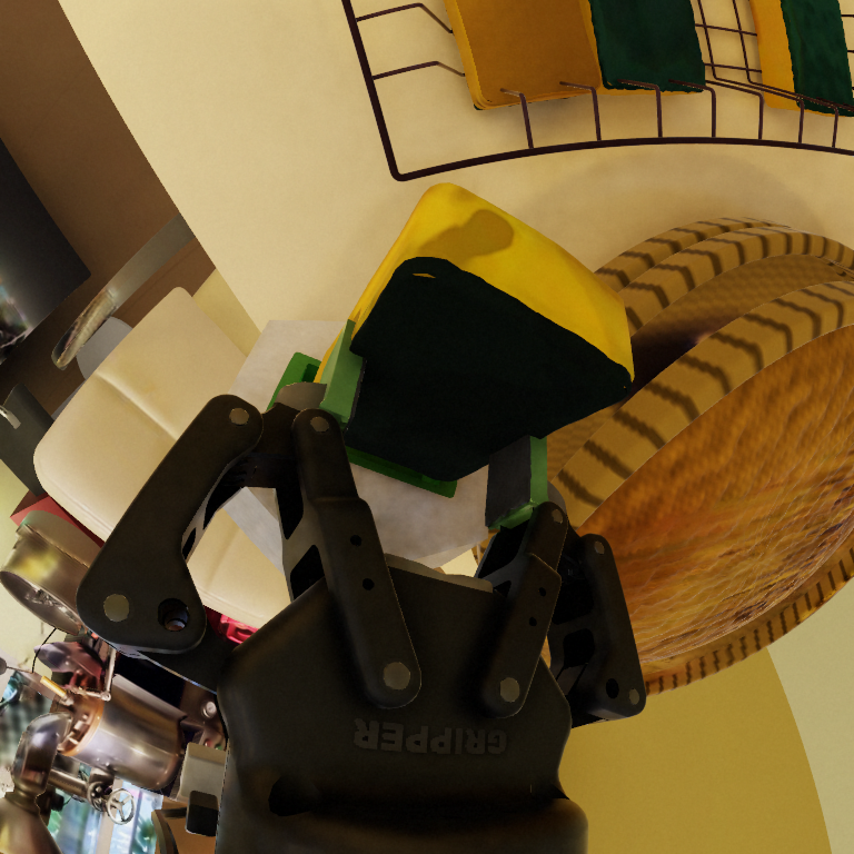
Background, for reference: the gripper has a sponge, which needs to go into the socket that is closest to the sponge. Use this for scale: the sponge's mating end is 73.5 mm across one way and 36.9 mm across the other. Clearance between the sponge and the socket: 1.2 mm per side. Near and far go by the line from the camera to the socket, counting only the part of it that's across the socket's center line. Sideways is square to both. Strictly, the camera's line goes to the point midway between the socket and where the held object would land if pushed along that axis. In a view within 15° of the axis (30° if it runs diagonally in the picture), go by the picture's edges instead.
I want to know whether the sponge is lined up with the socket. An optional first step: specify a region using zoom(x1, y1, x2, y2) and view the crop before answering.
zoom(250, 120, 690, 560)
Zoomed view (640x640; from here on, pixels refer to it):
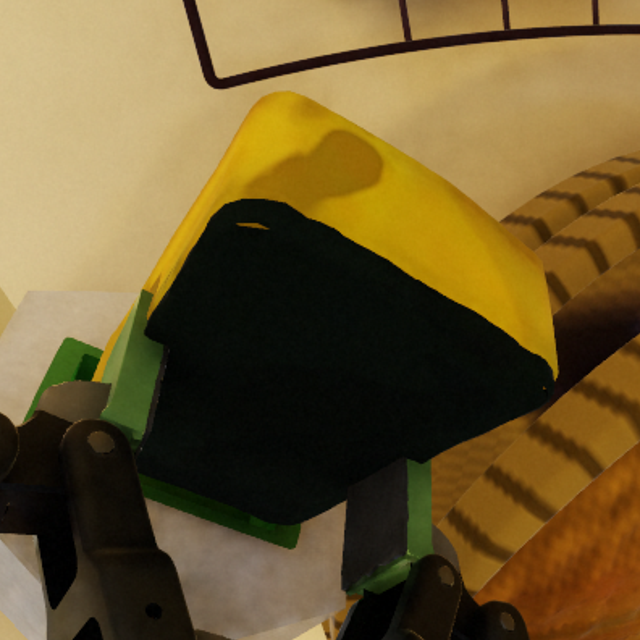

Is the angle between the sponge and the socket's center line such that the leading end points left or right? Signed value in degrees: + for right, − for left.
-6

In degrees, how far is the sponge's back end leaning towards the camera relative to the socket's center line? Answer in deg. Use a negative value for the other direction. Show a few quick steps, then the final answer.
Leading end at (196, 438)
50 mm back along its center line: (275, 366)
If it were straight, that would be at (270, 331)
The difference has a component of 22.8 px towards the camera
At about 2.57 px/mm, that's 22.8 / 2.57 = 8.9 mm
Its back end leans asin(8.9 / 50) = 10° that way, so its leading end points away from the camera
=> 10

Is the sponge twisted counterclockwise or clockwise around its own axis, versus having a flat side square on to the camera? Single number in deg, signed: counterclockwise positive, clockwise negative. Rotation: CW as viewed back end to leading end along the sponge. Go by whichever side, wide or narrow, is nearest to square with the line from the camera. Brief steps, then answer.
Across its leading end, its midline runs from (95, 397) to (289, 476)
Square to the camera, that would run from (123, 359) to (269, 517)
So it's rolled about 28° counterclockwise
=> 28

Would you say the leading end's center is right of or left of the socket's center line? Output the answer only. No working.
right

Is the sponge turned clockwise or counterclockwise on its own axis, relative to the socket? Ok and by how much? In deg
1 degree counterclockwise

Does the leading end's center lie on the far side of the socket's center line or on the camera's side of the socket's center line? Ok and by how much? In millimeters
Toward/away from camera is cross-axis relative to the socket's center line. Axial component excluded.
0.1 mm to the camera's side
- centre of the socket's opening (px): (176, 440)
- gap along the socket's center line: 6.2 mm
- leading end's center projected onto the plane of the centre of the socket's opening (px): (189, 449)
